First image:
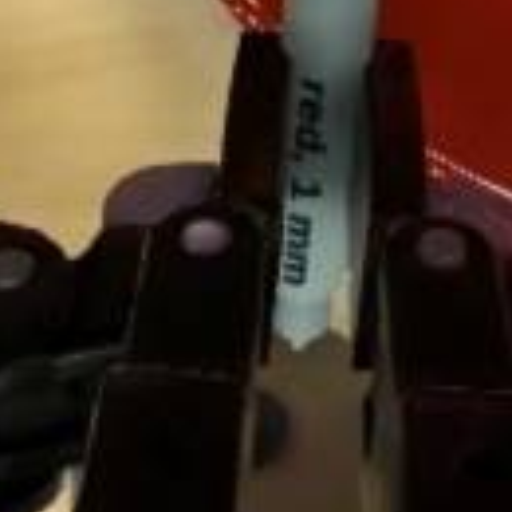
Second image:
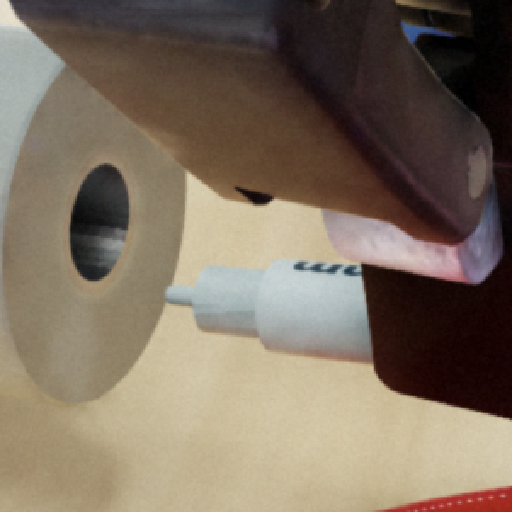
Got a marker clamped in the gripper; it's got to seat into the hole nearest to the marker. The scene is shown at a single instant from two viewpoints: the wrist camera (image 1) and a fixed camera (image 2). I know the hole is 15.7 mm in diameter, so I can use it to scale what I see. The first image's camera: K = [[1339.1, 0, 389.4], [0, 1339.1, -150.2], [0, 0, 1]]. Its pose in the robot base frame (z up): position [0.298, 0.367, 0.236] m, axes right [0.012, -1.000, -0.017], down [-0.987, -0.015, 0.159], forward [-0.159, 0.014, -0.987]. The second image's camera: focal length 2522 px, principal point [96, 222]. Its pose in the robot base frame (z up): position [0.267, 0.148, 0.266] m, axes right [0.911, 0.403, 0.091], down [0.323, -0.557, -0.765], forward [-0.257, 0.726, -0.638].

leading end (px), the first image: [297, 346]
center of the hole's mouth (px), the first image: [238, 427]
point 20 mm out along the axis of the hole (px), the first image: [242, 329]
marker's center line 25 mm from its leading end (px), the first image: [309, 225]
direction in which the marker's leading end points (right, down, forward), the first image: [-0.10, 0.85, 0.51]
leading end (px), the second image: [165, 294]
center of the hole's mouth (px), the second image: [100, 222]
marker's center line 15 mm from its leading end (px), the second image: [267, 304]
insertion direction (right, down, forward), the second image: [-0.86, -0.13, 0.49]
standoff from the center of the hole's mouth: 0.0132 m
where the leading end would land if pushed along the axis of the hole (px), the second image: [77, 280]
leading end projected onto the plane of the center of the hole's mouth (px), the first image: [292, 410]
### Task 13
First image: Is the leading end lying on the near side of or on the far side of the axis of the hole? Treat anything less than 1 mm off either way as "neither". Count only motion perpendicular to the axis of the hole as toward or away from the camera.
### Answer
far side
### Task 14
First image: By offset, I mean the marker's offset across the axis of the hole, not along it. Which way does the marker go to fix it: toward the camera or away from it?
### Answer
Toward the camera, 3.5 mm.
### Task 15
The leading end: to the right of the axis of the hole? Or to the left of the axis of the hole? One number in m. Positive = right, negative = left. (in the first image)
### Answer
0.0080
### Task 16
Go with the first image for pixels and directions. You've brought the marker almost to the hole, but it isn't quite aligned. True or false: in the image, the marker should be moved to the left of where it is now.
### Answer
True
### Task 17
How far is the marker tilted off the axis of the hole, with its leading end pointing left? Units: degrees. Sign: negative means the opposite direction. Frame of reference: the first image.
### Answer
1
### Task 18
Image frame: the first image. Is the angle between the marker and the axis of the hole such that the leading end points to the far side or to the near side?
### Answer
far side
